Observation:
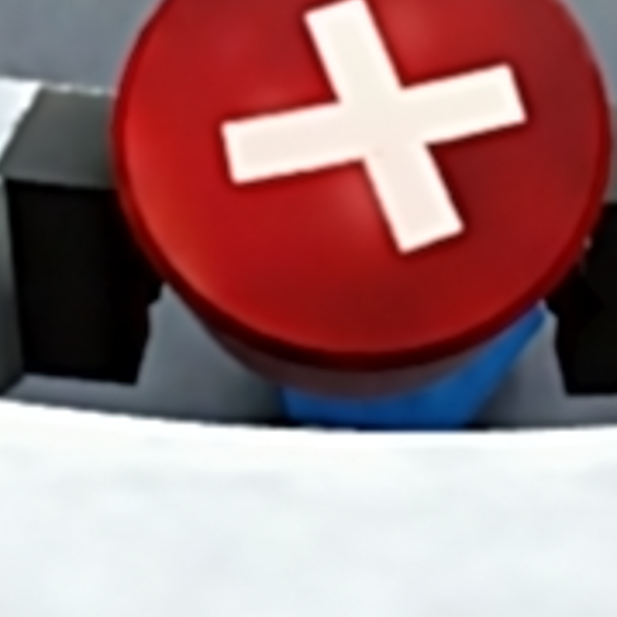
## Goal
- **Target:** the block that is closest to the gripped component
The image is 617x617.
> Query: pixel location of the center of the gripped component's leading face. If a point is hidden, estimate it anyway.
(355, 225)
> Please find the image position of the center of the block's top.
(390, 302)
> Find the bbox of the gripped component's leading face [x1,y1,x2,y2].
[171, 59, 539, 401]
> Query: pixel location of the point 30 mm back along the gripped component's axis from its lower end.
(363, 125)
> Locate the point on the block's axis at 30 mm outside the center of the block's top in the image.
(382, 251)
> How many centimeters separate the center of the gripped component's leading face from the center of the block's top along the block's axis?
Can't tell exactly from nearly end-on: about 2.40 to 3.80 cm. A side view would settle it.
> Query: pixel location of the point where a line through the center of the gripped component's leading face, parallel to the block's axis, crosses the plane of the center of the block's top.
(368, 279)
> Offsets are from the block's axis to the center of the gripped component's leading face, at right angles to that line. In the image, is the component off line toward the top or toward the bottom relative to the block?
Toward the top
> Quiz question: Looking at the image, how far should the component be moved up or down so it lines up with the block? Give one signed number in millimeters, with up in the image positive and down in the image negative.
-2.6 mm
